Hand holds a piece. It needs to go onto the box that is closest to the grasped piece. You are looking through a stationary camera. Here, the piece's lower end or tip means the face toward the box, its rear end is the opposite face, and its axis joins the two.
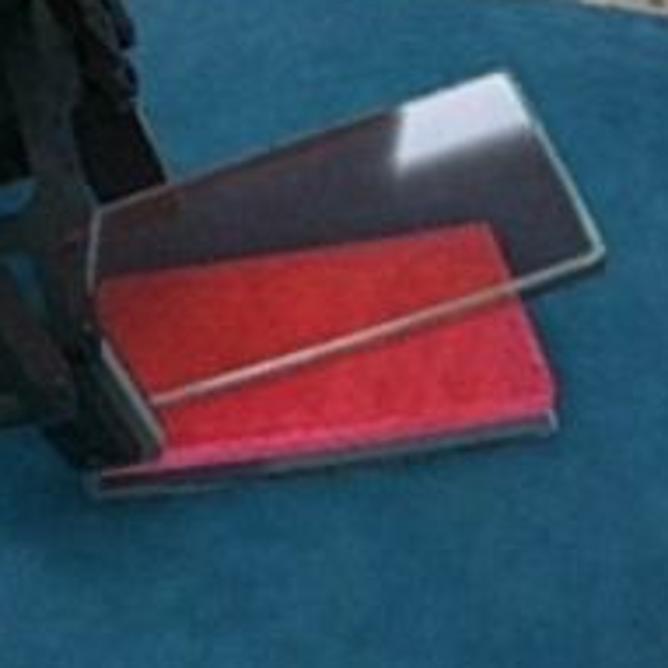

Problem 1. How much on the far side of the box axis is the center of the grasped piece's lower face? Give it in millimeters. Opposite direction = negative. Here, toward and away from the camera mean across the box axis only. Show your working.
Lower end at [316, 240], box at [311, 331]
Gap along the axis ≈ 33.8 mm
Pushed straight on, it lands at [323, 332]
Its miss has a component of 1.7 px to the near side
Scale that way ≈ 2.76 px/mm
Offset = 1.7 / 2.76 = 0.6 mm
Answer: -0.6
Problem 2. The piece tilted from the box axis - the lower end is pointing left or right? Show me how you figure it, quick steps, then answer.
Lower end at [316, 240]
10 mm back along its center line: [302, 212]
If it were straight, that would be at [313, 209]
The difference has a component of 11.7 px left
At about 4.21 px/mm, that's 11.7 / 4.21 = 2.8 mm
Its rear end leans asin(2.8 / 10) = 16° that way, so its lower end points right
Answer: Right
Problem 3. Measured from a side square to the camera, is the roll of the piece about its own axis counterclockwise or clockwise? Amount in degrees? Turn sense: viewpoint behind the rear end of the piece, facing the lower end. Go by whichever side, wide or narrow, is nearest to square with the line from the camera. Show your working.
Across its lower end, its midline runs from [94, 317] to [555, 155]
Square to the camera, that would run from [94, 348] to [536, 130]
So it's rolled about 11° clockwise
Answer: 11° clockwise
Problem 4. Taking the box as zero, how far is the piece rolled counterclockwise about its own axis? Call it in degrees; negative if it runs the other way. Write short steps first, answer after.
Across its lower end, its midline runs from [94, 317] to [555, 155]
Matched to the box, that would run from [93, 321] to [553, 152]
So it's rolled about 1° clockwise
Answer: -1
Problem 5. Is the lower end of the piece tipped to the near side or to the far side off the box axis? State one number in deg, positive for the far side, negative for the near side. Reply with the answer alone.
-1
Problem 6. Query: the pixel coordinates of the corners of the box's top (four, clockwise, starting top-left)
[101, 276], [487, 221], [558, 392], [91, 459]
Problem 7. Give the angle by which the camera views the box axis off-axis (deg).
41
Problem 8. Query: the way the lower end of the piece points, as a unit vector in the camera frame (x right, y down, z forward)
[0.43, 0.68, 0.59]
